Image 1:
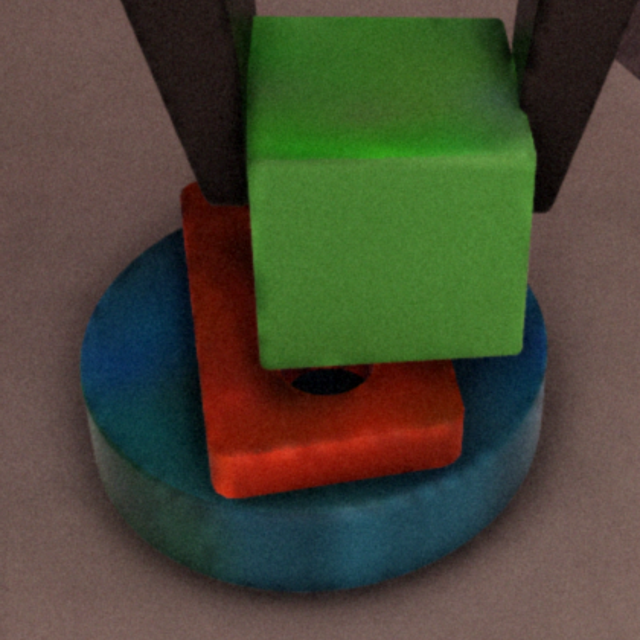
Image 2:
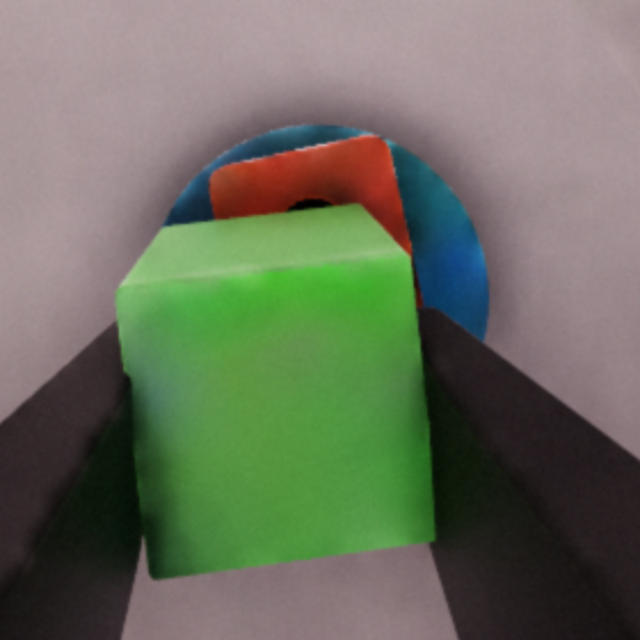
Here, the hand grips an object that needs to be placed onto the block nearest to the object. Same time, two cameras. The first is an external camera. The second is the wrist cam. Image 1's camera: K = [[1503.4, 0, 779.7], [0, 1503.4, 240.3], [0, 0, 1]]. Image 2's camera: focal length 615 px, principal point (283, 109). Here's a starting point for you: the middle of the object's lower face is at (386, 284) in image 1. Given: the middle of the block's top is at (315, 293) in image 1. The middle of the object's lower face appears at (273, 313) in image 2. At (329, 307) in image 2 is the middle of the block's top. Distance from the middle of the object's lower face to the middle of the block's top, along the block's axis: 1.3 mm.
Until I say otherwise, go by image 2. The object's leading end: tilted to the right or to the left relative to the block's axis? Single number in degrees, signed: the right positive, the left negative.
1

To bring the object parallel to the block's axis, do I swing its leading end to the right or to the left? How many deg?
1 degree left

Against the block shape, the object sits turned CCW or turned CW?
CW

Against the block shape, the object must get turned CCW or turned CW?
CCW

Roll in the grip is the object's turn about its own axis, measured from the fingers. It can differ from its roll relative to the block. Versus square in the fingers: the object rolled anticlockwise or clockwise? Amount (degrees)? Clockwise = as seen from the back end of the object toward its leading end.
5 degrees anticlockwise

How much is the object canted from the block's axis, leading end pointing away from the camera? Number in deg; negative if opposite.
-4
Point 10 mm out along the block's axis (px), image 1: (311, 226)
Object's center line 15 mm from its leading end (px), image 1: (386, 176)
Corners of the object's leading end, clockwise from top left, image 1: (258, 216), (492, 208), (522, 358), (260, 374)
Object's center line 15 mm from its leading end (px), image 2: (276, 361)
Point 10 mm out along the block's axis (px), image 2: (339, 329)
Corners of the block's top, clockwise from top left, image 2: (202, 170), (387, 130), (456, 445), (268, 490)
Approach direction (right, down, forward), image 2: [-0.04, 0.05, 1.00]
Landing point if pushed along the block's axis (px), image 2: (272, 310)
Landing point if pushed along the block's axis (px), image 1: (386, 292)
